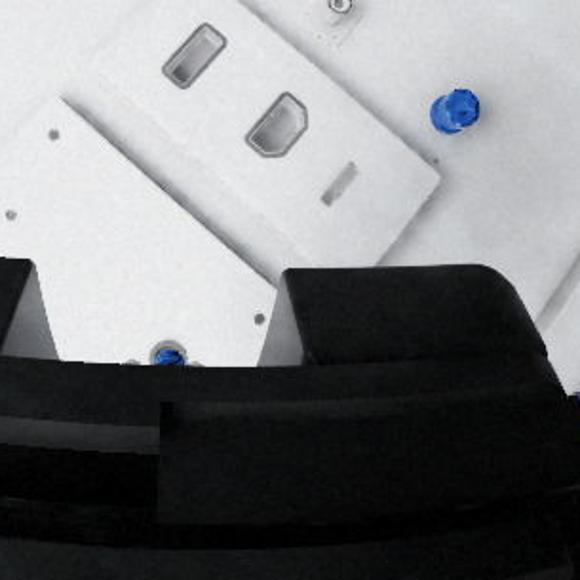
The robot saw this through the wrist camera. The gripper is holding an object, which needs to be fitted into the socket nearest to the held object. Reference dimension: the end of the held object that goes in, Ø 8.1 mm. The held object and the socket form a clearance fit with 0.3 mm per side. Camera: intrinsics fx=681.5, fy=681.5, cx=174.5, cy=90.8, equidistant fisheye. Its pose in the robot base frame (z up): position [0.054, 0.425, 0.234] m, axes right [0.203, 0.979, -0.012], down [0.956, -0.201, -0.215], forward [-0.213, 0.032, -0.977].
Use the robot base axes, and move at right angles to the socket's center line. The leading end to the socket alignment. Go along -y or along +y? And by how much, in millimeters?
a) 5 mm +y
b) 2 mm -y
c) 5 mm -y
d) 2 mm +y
b

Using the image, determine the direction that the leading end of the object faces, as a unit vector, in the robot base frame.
[-0.11, 0.07, -0.99]

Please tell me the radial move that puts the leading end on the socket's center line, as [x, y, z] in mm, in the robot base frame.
[4.6, -2.2, 0.0]

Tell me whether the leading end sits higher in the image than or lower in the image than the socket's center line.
Higher
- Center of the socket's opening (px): [168, 359]
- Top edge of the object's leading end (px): [169, 348]
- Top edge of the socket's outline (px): [168, 345]
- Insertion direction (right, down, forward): [0.01, 0.21, 0.98]
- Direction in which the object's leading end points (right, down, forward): [0.06, 0.09, 0.99]

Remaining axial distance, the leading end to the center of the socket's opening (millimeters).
Unclear when looking along the axis: about 24 to 47 mm. A look from the side would settle it.
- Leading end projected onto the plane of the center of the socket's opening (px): [172, 344]
